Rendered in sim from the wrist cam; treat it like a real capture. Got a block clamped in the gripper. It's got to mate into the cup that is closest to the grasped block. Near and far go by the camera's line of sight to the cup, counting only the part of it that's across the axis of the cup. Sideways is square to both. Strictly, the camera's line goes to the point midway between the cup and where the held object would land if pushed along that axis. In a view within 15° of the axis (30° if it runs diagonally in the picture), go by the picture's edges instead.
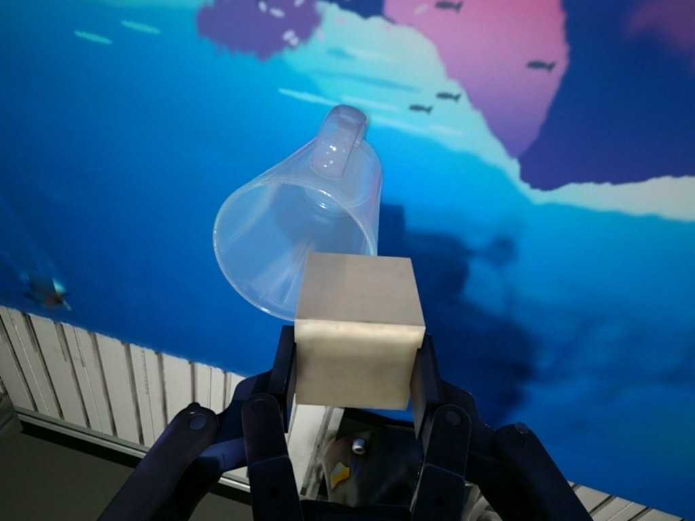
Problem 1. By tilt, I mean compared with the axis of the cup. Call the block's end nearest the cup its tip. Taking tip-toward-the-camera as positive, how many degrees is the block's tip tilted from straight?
-4 degrees
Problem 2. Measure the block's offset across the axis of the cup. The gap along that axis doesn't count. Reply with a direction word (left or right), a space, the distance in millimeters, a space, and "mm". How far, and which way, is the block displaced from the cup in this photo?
right 38.1 mm
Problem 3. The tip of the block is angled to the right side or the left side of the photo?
It is angled to the left side.
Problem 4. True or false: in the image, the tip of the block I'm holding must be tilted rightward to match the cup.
True
